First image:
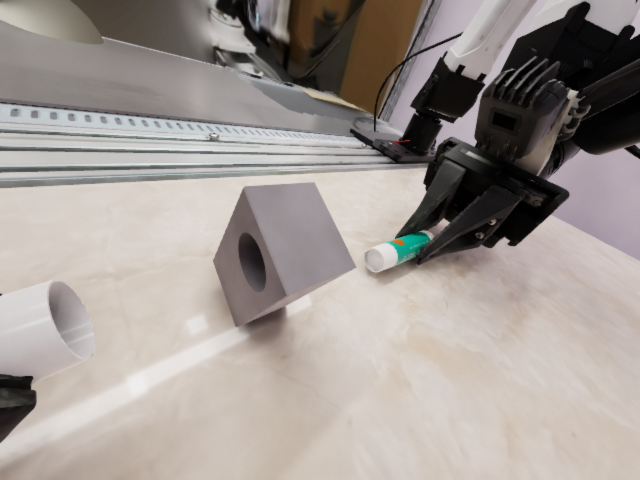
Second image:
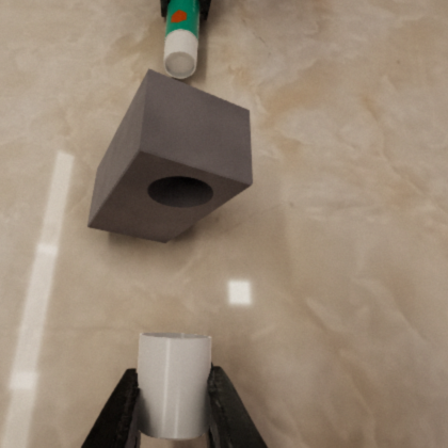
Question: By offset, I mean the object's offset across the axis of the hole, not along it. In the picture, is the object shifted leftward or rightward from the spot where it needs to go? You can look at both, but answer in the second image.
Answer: It's shifted rightward.

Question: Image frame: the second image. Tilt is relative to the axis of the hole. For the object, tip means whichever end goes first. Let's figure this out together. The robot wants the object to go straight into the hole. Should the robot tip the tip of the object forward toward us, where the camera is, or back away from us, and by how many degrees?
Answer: Back away from us, 8.4 degrees.

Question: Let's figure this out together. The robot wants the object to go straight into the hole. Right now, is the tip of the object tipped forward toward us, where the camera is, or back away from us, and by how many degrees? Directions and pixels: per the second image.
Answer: Forward toward us, 8.4 degrees.

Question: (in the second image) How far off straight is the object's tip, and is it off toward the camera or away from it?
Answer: 8.4°, toward the camera

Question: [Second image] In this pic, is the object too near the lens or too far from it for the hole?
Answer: Too far

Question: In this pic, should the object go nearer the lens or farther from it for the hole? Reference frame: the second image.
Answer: Nearer

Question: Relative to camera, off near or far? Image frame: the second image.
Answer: Far
